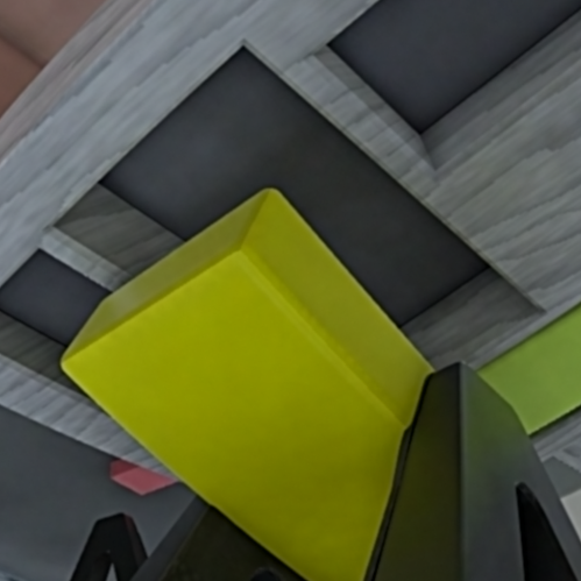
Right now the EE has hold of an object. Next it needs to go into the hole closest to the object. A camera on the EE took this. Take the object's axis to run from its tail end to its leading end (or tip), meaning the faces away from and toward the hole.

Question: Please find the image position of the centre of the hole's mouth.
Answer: (327, 281)
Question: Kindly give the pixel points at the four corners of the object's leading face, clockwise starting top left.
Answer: (101, 298), (274, 178), (557, 502), (385, 562)
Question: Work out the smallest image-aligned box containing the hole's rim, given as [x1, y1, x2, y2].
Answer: [45, 42, 545, 418]
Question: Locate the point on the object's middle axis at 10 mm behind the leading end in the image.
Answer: (327, 476)
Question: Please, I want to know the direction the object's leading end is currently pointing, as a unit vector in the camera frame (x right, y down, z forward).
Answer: [0.17, -0.42, 0.89]
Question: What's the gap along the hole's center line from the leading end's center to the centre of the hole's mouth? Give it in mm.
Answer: 13.7 mm
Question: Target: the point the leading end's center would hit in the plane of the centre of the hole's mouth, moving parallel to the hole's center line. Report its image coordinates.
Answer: (324, 331)
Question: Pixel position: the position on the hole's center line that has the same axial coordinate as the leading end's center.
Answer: (345, 368)
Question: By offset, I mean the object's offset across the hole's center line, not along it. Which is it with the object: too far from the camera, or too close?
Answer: Too far from the camera, 9.7 mm.
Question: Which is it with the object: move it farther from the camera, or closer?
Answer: Move it closer to the camera, 9.7 mm.
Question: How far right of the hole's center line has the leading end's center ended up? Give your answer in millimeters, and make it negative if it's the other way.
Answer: -1.6
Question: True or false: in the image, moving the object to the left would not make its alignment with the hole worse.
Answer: False
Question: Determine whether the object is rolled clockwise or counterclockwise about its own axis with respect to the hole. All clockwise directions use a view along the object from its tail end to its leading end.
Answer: Clockwise
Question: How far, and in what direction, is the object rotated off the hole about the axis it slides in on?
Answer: 2 degrees clockwise
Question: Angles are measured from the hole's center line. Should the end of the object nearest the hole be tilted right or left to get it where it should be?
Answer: left
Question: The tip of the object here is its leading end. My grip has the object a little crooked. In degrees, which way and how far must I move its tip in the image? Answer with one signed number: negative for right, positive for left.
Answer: 17°
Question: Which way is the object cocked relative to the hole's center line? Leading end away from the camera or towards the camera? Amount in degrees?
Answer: Away, 15°
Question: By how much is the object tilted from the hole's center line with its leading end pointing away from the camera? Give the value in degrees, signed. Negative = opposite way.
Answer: 15
